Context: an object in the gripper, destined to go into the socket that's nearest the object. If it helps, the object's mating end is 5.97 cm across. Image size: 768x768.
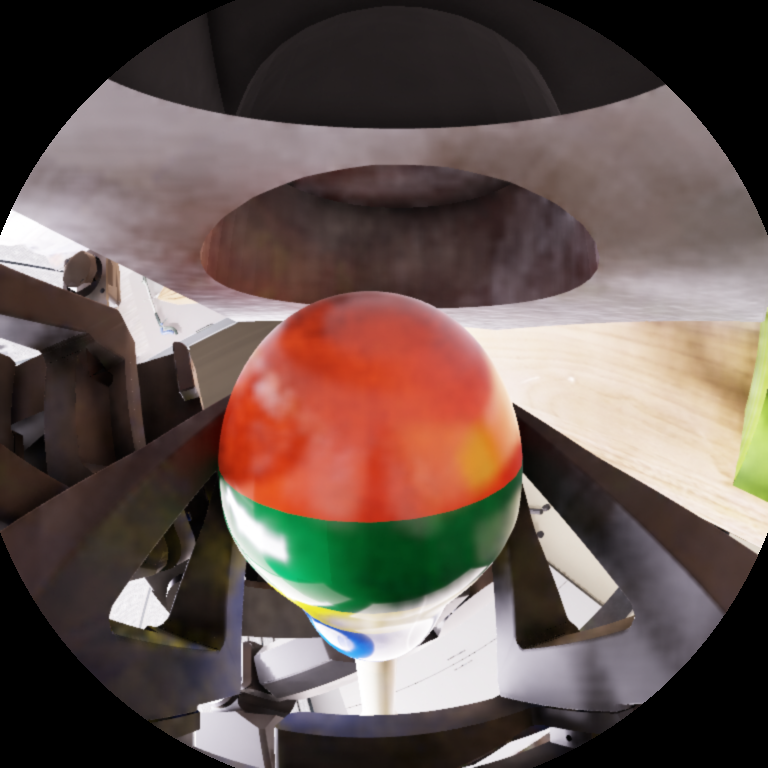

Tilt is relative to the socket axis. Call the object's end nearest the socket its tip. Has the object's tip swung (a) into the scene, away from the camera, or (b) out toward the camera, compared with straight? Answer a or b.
a

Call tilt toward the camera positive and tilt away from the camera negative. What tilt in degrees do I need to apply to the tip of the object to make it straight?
+2°

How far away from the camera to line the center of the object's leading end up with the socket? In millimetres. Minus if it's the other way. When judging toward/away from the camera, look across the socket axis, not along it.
-7.5

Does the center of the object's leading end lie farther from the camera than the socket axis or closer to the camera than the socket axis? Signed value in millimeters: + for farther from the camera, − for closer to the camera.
+7.5

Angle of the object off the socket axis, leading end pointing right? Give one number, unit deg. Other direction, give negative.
-1

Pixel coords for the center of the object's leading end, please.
[369, 296]

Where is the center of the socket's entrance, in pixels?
[399, 279]

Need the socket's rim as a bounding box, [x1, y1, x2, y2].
[200, 168, 598, 308]

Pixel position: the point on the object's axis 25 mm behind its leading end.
[369, 422]

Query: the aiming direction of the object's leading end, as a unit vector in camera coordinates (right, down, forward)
[0.00, -1.00, -0.08]

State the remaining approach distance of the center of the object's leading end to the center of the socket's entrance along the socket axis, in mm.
1.4 mm

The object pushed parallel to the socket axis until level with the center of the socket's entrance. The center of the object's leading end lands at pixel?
[369, 289]

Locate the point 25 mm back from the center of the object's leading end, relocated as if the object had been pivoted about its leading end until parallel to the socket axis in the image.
[368, 421]
